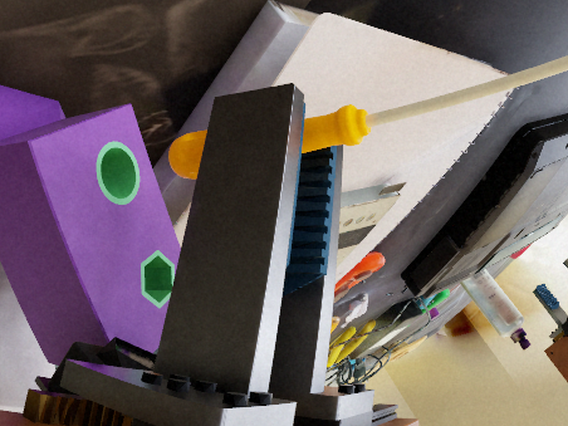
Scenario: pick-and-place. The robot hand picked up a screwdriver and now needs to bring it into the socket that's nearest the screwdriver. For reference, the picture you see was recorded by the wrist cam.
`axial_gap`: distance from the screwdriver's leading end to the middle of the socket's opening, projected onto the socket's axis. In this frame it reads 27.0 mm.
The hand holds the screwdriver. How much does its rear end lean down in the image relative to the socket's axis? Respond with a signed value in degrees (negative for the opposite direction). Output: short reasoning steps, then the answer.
Leading end at [176, 158]
50 mm back along its center line: [333, 128]
If it were straight, that would be at [337, 125]
The difference has a component of 2.6 px down in the image
At about 3.91 px/mm, that's 2.6 / 3.91 = 0.7 mm
Its rear end leans asin(0.7 / 50) = 1° that way, so its leading end points up in the image
Answer: 1
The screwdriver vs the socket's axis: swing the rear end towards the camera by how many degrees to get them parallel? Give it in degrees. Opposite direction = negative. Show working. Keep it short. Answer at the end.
Leading end at [176, 158]
50 mm back along its center line: [333, 128]
If it were straight, that would be at [337, 125]
The difference has a component of 3.9 px closer to the camera
At about 1.12 px/mm, that's 3.9 / 1.12 = 3.5 mm
Its rear end leans asin(3.5 / 50) = 4° that way, so its leading end points farther from the camera
Answer: -4
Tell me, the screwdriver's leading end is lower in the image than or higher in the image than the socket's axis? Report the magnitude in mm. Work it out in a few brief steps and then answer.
Leading end at [176, 158], socket at [118, 173]
Gap along the axis ≈ 27.0 mm
Pushed straight in, it lands at [110, 169]
Its miss has a component of 5.1 px up in the image
Scale that way ≈ 2.98 px/mm
Offset = 5.1 / 2.98 = 1.7 mm
Answer: 1.7 mm higher
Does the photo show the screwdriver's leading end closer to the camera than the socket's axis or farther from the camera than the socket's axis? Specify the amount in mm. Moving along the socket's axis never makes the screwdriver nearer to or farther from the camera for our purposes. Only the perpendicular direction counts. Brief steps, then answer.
Leading end at [176, 158], socket at [118, 173]
Gap along the axis ≈ 27.0 mm
Pushed straight in, it lands at [110, 169]
Its miss has a component of 8.2 px closer to the camera
Scale that way ≈ 2.0 px/mm
Offset = 8.2 / 2.0 = 4.1 mm
Answer: 4.1 mm closer
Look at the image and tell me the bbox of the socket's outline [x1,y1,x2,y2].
[100, 147, 136, 198]
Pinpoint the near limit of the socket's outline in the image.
[101, 175]
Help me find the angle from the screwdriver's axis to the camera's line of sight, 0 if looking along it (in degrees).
51
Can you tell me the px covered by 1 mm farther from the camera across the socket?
2.0
